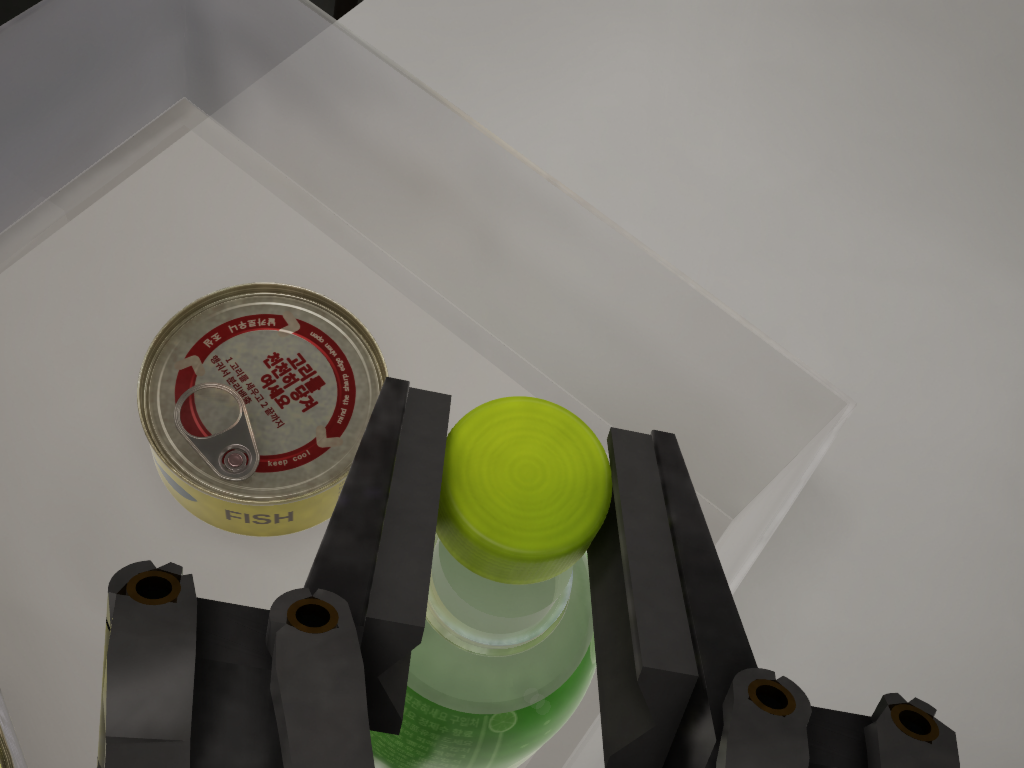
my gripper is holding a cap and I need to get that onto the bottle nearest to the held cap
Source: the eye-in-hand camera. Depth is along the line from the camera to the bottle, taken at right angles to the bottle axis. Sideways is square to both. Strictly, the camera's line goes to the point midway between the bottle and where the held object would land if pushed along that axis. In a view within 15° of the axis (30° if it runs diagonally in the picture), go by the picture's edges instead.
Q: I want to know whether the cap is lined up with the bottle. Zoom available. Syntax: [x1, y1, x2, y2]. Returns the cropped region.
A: [390, 360, 700, 670]
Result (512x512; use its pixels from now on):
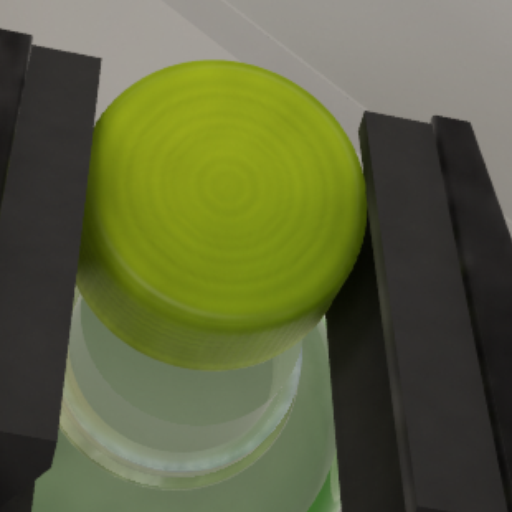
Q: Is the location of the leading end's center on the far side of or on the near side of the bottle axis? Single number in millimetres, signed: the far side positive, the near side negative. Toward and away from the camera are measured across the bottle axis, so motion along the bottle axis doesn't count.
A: 3.0
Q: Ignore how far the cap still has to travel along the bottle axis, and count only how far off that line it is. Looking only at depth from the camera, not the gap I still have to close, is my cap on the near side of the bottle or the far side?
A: It's on the far side.
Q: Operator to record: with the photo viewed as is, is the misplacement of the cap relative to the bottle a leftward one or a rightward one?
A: Leftward
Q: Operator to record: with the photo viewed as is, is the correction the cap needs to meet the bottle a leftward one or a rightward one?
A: Rightward
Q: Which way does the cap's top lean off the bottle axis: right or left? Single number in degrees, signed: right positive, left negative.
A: -0.2
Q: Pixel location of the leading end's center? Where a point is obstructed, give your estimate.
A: (205, 232)
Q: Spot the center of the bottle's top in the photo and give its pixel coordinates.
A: (193, 313)
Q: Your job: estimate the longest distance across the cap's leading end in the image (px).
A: 287
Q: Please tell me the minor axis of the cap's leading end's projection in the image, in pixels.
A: 263
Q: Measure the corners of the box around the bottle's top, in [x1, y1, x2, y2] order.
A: [80, 207, 304, 424]
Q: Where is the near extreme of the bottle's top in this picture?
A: (143, 413)
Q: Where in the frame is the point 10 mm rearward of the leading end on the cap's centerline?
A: (222, 197)
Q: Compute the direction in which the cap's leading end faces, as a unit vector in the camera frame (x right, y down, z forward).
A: [-0.17, 0.45, 0.88]
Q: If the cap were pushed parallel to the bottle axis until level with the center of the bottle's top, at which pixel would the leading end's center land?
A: (182, 279)
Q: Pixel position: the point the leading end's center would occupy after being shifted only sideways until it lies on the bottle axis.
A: (217, 268)
